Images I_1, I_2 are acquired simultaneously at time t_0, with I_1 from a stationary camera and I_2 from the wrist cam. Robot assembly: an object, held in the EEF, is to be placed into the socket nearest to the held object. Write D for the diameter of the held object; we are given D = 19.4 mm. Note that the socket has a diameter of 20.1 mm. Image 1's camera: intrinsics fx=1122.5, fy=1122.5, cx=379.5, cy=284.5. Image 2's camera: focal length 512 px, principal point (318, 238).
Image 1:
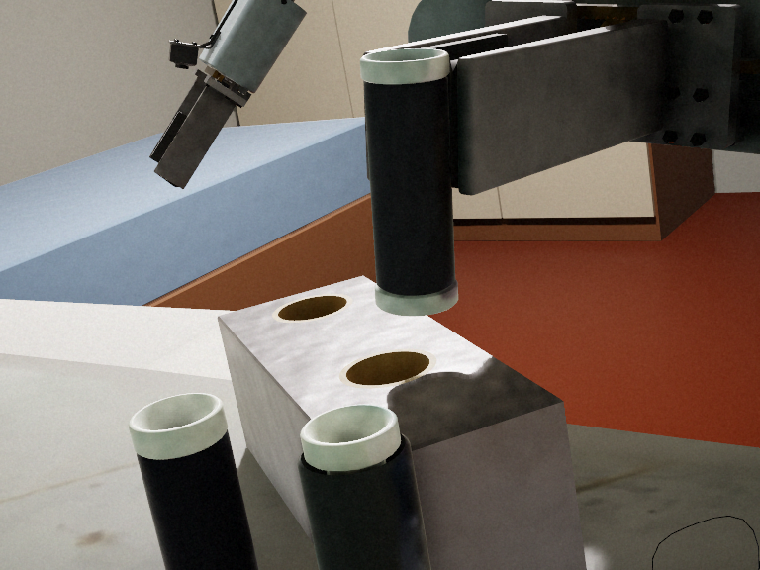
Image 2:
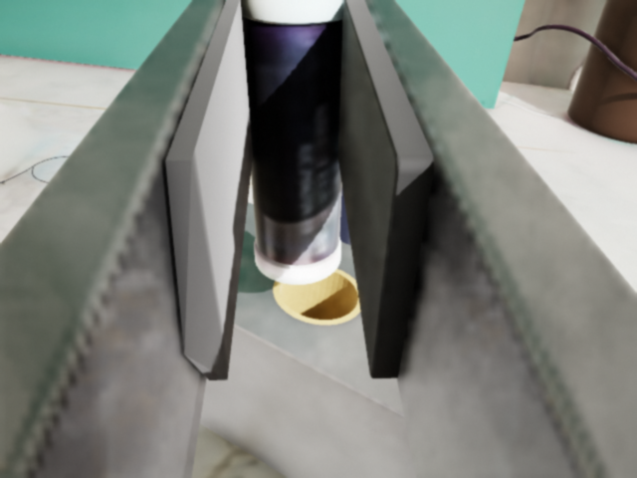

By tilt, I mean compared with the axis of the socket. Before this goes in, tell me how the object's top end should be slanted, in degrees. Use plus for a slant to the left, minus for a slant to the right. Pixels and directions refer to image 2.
-7°

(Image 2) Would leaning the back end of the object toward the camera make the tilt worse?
Yes

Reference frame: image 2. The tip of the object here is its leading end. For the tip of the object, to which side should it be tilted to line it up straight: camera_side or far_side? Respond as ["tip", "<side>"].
["tip", "camera_side"]

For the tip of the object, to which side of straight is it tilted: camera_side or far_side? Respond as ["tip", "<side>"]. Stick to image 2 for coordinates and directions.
["tip", "far_side"]

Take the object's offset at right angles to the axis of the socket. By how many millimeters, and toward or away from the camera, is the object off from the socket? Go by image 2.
7.1 mm toward the camera.

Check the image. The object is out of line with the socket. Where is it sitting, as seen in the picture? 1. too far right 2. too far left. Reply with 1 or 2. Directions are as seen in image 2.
2
